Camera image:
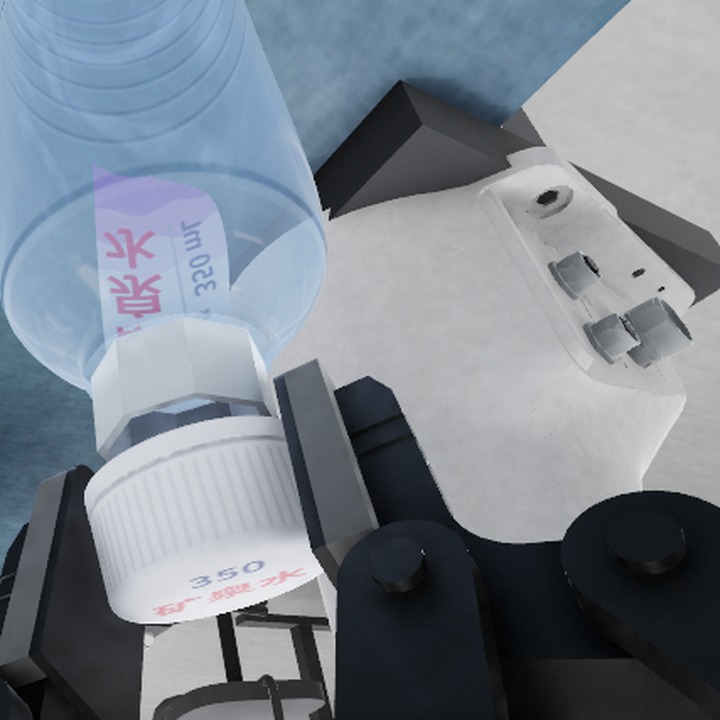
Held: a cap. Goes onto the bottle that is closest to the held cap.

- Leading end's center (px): (195, 472)
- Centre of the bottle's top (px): (190, 443)
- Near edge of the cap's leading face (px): (188, 423)
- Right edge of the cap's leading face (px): (304, 441)
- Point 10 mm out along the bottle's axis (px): (200, 504)
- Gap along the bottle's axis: 4.9 mm
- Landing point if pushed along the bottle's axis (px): (190, 442)

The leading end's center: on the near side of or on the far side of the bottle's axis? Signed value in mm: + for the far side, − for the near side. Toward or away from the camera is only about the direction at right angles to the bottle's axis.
-0.2

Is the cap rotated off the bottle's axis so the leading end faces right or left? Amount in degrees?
7° left

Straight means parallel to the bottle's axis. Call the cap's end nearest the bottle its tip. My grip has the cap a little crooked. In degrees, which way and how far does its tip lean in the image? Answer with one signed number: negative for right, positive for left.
7°

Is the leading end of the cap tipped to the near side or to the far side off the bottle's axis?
Near side
